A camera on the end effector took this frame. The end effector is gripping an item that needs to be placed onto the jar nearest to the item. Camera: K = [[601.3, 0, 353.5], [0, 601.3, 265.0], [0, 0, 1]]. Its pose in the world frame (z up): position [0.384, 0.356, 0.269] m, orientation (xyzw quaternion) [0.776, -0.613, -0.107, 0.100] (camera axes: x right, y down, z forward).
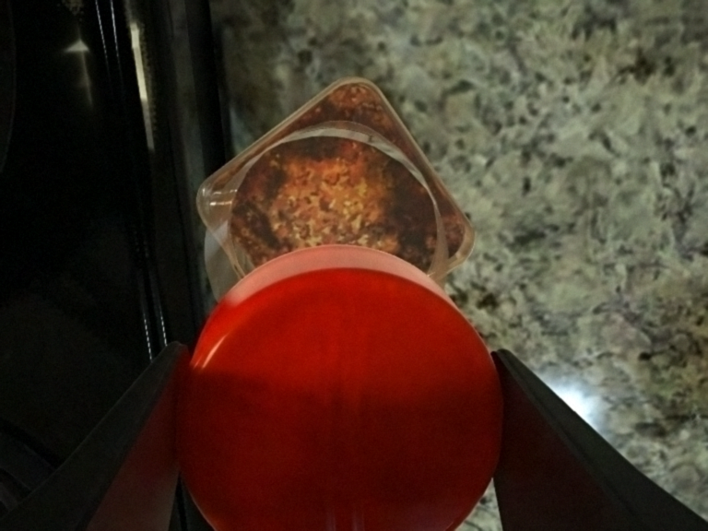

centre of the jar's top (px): (325, 261)
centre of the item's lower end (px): (336, 384)
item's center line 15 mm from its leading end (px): (341, 417)
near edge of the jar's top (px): (350, 138)
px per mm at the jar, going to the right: 4.8
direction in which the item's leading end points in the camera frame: [-0.10, -0.19, 0.98]
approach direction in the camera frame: [0.04, -0.29, 0.96]
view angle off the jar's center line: 17.0 degrees
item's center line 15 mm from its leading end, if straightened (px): (330, 424)
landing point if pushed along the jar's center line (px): (339, 360)

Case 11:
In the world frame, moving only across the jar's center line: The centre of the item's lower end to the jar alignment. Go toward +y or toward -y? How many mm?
7.8 mm +y

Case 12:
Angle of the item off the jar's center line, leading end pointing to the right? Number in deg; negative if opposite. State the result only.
-6.7

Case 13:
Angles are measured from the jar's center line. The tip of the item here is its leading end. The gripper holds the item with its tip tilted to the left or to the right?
The tip is tilted to the left.

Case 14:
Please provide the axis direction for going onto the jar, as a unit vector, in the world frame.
[0.00, 0.00, -1.00]

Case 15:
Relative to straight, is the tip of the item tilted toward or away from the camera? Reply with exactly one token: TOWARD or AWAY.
AWAY

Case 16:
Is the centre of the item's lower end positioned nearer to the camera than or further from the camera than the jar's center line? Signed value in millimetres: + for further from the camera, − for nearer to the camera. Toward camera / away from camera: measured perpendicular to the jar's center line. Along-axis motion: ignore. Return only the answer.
+21.5

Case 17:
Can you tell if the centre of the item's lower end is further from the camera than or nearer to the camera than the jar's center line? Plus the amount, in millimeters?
21.5 mm further

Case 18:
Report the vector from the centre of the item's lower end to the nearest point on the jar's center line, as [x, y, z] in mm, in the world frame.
[21.3, 7.8, 0.0]

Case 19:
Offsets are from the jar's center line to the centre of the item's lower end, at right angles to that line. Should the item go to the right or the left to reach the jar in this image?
The left

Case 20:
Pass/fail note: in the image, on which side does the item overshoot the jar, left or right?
Right
